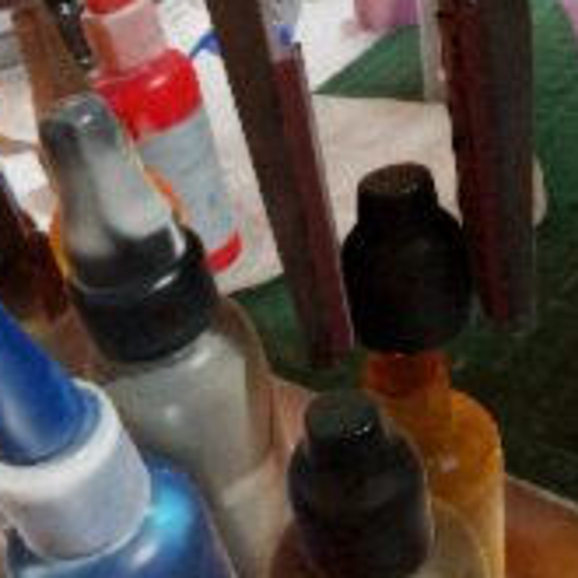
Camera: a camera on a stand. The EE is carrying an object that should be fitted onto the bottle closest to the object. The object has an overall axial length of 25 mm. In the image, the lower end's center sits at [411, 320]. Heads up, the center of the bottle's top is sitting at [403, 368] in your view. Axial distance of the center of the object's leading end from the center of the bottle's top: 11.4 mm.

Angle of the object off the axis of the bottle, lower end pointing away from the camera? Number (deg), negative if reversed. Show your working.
Lower end at [411, 320]
20 mm back along its center line: [395, 207]
If it were straight, that would be at [399, 213]
The difference has a component of 7.0 px further from the camera
At about 3.73 px/mm, that's 7.0 / 3.73 = 1.9 mm
Its top leans asin(1.9 / 20) = 5° that way, so its lower end points nearer to the camera
=> -5
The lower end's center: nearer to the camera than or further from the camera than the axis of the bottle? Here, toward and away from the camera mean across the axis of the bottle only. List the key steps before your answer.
Lower end at [411, 320], bottle at [403, 368]
Gap along the axis ≈ 11.4 mm
Pushed straight on, it lands at [416, 372]
Its miss has a component of 5.3 px nearer to the camera
Scale that way ≈ 3.97 px/mm
Offset = 5.3 / 3.97 = 1.3 mm
=> Nearer
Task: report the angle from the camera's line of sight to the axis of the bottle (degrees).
47
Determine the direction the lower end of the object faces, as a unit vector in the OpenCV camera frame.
[0.29, 0.75, 0.59]
